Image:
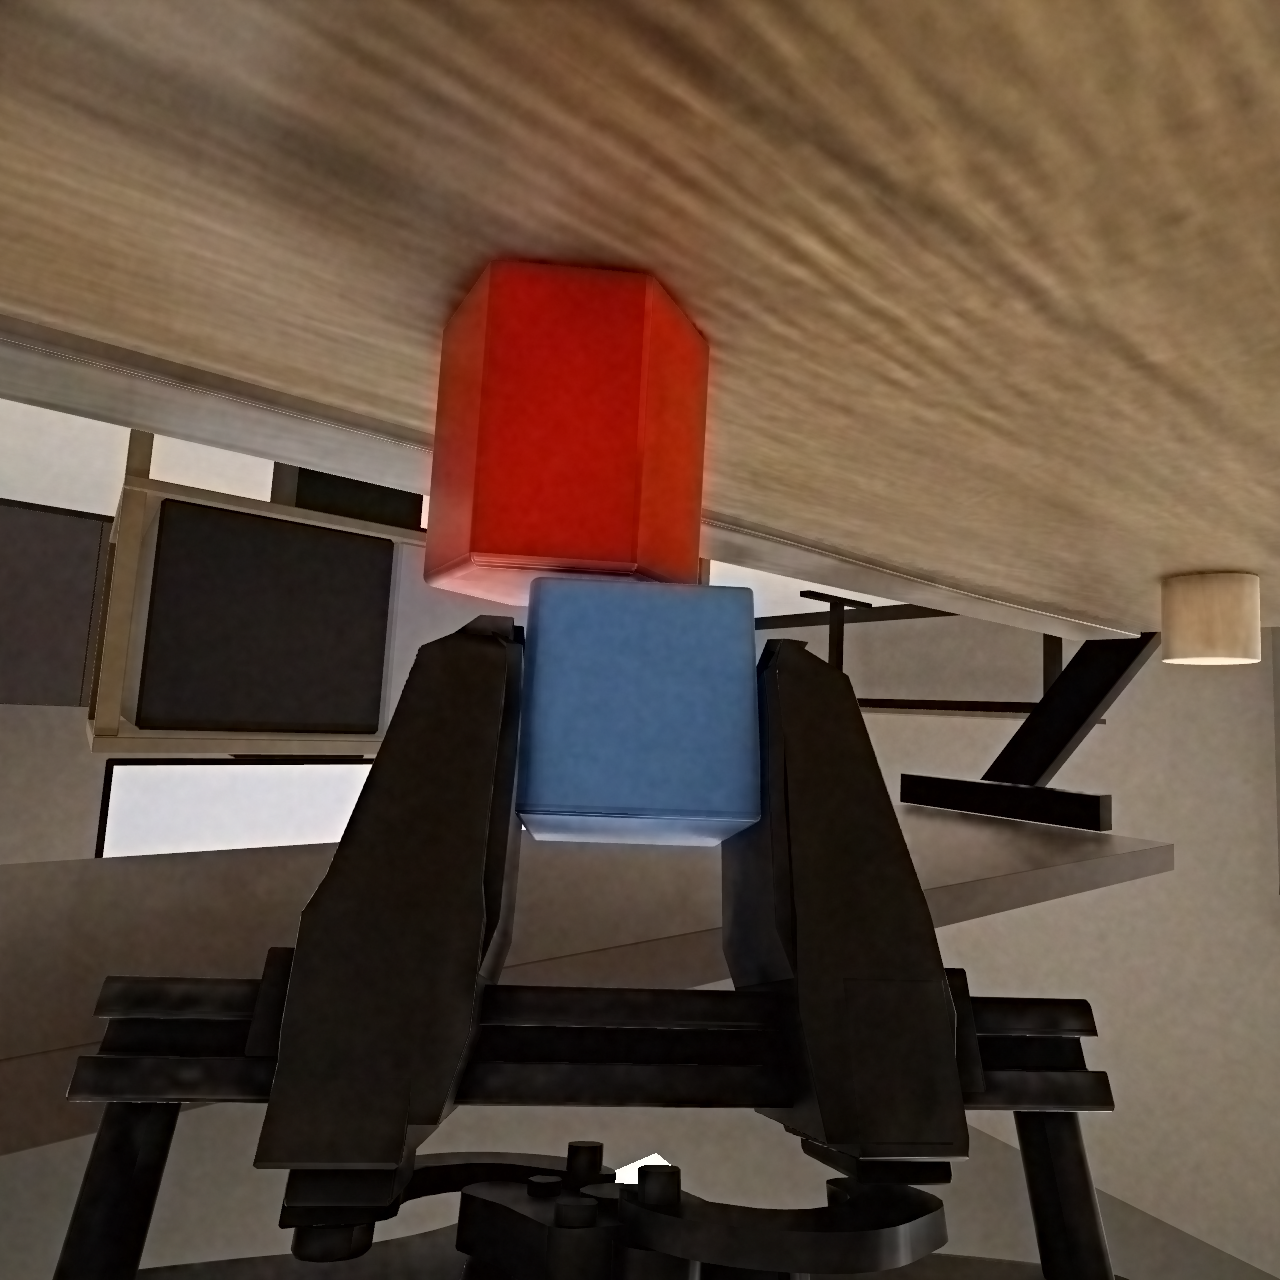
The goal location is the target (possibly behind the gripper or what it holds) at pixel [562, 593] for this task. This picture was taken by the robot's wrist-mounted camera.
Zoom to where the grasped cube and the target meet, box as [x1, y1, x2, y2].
[380, 210, 1130, 960]
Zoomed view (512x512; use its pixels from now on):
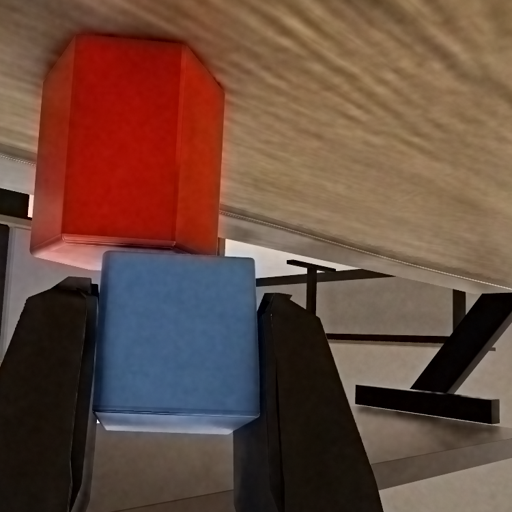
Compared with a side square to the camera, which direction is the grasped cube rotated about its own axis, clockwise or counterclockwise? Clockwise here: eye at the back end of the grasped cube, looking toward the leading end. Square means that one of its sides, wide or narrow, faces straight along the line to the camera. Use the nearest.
clockwise
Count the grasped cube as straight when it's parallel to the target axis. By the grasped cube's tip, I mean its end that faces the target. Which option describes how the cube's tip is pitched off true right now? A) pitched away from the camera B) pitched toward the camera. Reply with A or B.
A
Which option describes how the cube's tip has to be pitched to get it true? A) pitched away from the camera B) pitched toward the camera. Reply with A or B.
B
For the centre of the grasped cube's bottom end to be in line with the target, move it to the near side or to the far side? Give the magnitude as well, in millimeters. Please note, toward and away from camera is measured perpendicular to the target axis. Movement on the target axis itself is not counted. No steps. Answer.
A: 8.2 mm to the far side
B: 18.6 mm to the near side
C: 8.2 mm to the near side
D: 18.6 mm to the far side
A
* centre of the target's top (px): (124,261)
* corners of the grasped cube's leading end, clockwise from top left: (101,248), (255,256), (229,310), (111,304)
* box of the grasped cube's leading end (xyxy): [101, 248, 255, 310]
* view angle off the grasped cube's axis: 68°
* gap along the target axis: 5.2 mm
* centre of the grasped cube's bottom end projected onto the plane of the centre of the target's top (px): (175,259)
